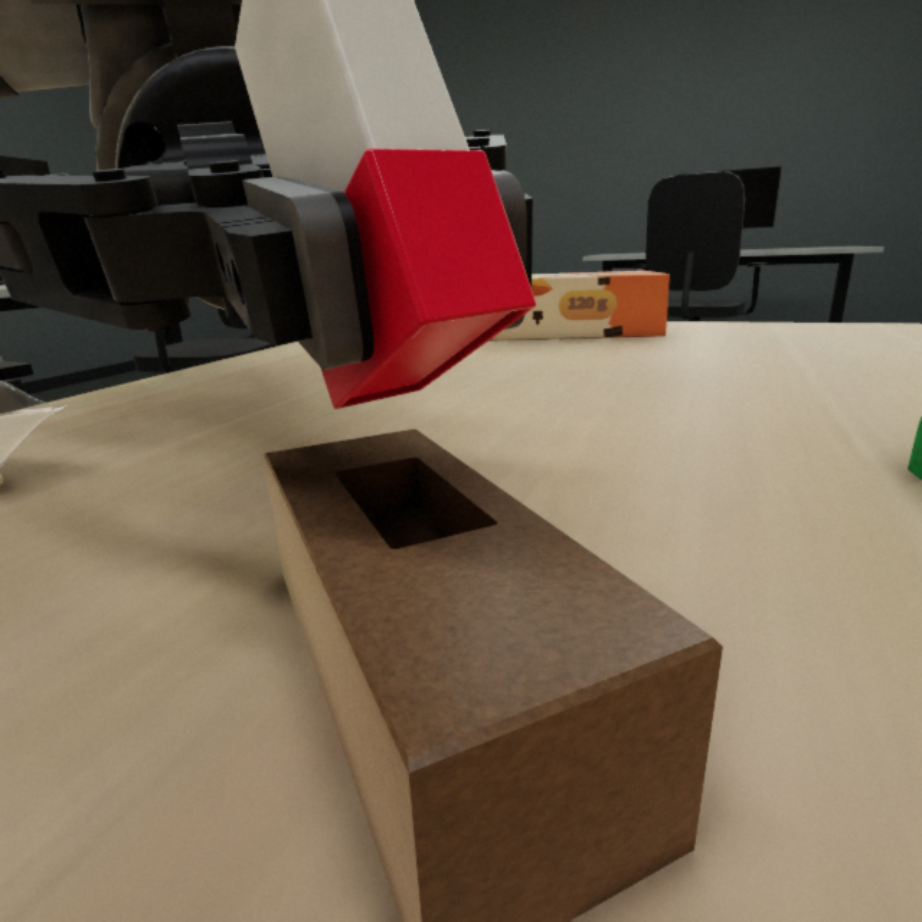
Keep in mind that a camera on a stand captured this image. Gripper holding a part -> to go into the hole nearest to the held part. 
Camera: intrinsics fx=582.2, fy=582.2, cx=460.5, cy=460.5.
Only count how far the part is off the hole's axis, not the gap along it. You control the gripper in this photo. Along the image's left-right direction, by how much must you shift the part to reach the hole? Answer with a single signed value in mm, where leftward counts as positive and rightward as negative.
+4.0 mm
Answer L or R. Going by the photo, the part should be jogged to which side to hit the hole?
L
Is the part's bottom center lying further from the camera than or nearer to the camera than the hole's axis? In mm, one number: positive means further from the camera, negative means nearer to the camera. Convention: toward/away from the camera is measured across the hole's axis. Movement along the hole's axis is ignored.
-17.4
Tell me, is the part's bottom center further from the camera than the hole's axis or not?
No
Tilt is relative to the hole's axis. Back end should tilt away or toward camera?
toward
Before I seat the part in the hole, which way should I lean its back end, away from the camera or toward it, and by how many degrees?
Toward the camera, by 23 degrees.
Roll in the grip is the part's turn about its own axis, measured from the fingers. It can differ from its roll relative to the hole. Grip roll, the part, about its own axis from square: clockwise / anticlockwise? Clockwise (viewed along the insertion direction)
Anticlockwise
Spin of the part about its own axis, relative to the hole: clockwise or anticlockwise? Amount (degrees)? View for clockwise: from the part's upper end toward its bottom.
Anticlockwise, 8°
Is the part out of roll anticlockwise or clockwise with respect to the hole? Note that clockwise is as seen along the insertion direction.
Anticlockwise
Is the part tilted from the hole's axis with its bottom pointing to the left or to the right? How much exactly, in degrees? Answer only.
Right, 14°
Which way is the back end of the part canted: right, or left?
It's canted left.
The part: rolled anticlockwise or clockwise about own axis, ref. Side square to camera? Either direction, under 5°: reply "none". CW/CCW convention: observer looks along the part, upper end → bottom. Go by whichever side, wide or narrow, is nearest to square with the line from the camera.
Anticlockwise
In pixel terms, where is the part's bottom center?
(421, 364)
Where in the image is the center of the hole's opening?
(406, 494)
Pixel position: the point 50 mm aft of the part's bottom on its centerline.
(321, 58)
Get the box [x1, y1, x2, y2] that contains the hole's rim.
[333, 456, 499, 550]
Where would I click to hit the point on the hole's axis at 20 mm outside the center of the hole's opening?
(399, 394)
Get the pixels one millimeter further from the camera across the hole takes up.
2.0
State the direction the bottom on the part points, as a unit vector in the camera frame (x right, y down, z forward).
[0.31, 0.95, -0.04]
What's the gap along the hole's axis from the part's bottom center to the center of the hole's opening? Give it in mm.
28.3 mm
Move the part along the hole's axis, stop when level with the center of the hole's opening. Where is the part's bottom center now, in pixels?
(431, 533)
